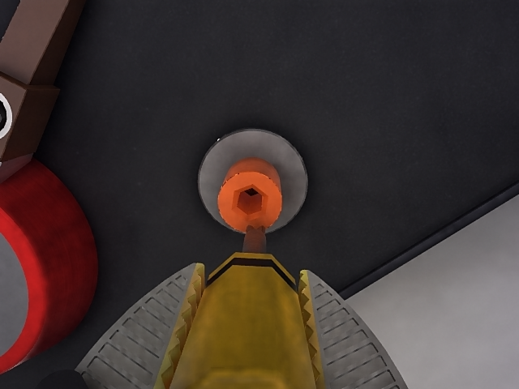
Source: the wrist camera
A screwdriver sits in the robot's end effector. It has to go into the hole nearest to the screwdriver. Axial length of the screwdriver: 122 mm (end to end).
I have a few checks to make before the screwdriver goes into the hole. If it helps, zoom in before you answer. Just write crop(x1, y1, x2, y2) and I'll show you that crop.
crop(170, 140, 330, 300)
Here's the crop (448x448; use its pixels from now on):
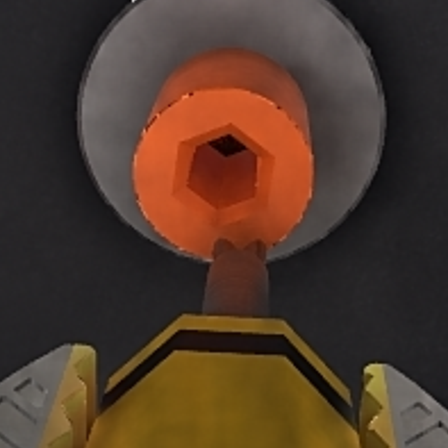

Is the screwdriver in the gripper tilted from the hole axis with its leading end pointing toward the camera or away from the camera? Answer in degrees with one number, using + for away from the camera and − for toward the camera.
+6.4

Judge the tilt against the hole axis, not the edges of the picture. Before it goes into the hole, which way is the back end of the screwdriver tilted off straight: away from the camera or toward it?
The back end is tilted 6.4° toward the camera.

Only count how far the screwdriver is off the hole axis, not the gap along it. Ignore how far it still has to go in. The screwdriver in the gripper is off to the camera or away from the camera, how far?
Away from the camera, 12.8 mm.

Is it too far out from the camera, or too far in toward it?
Too far out from the camera, 12.8 mm.
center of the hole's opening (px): [223, 176]
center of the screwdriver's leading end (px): [239, 260]
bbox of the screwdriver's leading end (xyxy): [214, 235, 264, 285]
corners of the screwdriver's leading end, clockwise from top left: [216, 235], [264, 238], [262, 285], [214, 282]
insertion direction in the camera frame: [0.02, -0.28, 0.96]
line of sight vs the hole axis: 17.7°
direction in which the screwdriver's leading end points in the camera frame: [0.01, -0.17, 0.99]
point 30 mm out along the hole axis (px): [213, 245]
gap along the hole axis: 2.0 mm
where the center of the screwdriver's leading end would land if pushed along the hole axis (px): [239, 255]
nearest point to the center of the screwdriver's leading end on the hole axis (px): [222, 180]
